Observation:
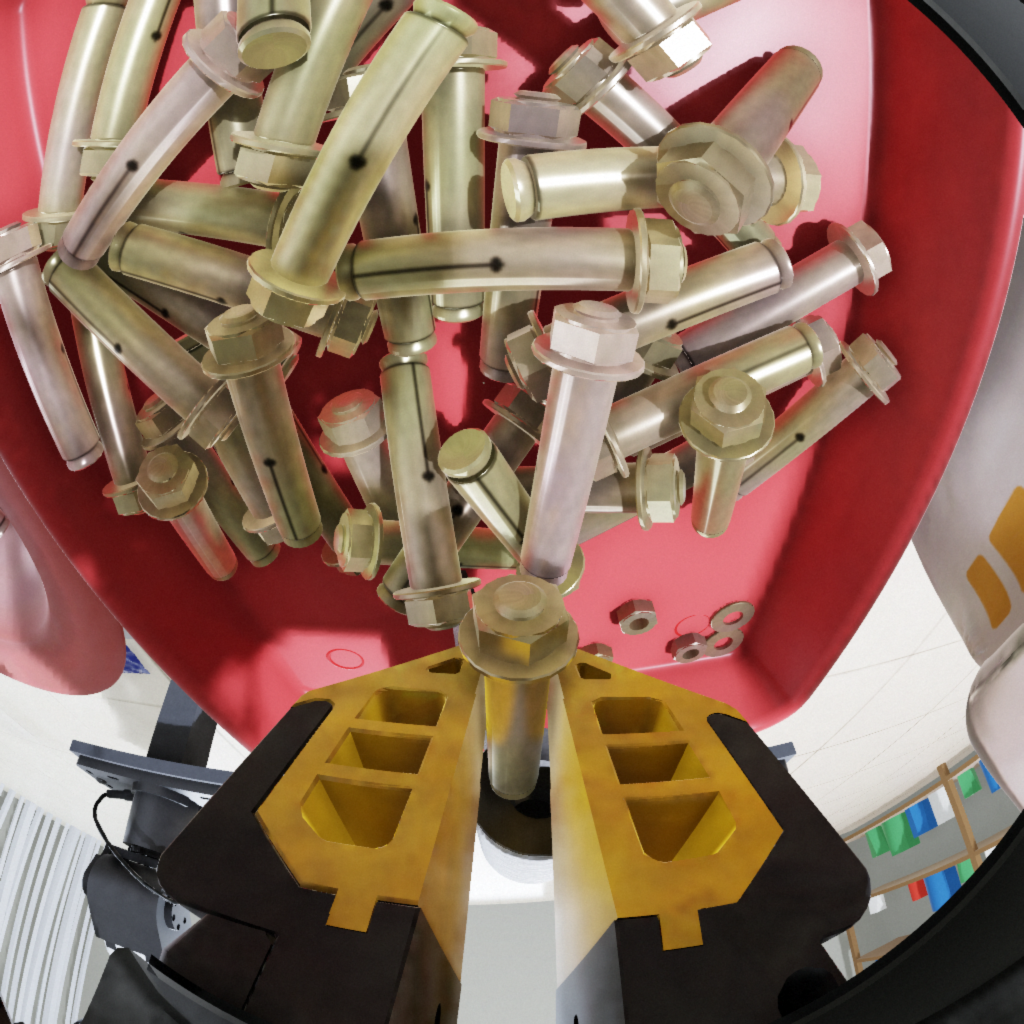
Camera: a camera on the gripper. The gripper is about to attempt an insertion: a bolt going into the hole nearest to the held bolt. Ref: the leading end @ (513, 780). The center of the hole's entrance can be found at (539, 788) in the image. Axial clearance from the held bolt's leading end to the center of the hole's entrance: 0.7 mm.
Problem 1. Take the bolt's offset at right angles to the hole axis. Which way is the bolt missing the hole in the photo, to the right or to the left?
It's missing it to the left.

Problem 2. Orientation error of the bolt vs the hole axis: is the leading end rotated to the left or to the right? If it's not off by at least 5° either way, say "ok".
ok

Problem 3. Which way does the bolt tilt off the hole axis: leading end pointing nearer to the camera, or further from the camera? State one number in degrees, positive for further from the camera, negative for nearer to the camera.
-7.6

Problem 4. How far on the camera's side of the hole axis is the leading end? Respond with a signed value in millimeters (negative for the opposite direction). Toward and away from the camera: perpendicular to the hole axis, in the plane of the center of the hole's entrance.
-1.3

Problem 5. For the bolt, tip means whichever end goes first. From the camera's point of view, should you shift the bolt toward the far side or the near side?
The near side

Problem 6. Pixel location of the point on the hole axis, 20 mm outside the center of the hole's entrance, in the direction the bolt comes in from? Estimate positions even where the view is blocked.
(544, 759)

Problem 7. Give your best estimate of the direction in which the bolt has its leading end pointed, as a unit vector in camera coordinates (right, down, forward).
[-0.01, 0.84, 0.55]

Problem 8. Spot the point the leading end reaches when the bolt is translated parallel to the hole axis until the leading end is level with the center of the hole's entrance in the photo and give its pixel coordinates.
(513, 781)

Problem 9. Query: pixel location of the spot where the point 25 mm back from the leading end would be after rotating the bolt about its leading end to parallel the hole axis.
(513, 740)
